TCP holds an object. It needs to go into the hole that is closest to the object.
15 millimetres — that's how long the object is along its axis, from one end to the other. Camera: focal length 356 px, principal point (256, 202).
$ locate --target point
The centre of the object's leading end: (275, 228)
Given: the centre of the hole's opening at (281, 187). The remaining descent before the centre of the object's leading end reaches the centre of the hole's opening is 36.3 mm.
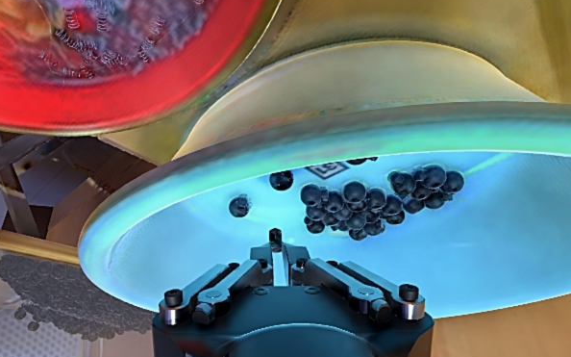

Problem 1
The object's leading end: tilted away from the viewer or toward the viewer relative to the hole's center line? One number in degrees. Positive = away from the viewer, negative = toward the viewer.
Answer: 4

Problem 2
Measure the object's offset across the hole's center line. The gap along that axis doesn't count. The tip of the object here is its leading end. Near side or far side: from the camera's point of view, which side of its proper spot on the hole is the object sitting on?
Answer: Near side

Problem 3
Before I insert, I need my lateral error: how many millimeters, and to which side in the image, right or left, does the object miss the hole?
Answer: 6.1 mm, left

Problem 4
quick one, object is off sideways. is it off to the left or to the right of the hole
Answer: to the left
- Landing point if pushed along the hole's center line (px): (273, 181)
